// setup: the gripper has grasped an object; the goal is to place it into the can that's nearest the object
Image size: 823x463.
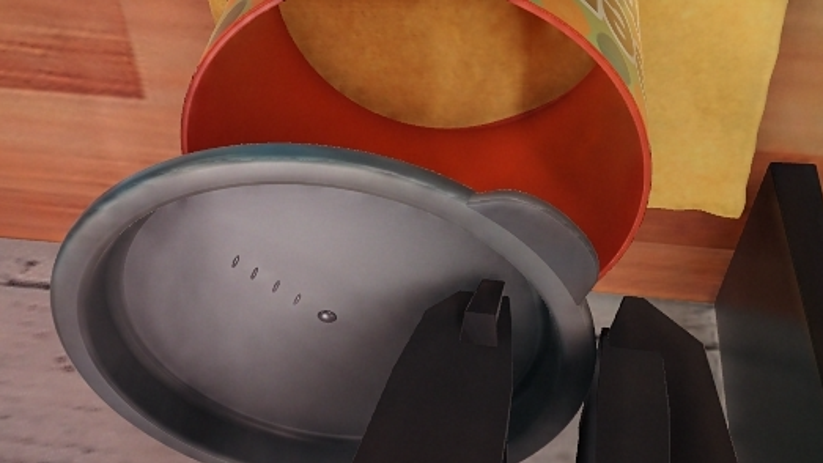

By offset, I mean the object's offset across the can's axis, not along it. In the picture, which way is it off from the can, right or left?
left
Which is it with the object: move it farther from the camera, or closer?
Move it closer to the camera, 8 mm.
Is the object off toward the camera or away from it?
away
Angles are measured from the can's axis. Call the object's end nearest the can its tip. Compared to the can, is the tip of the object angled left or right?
Left.
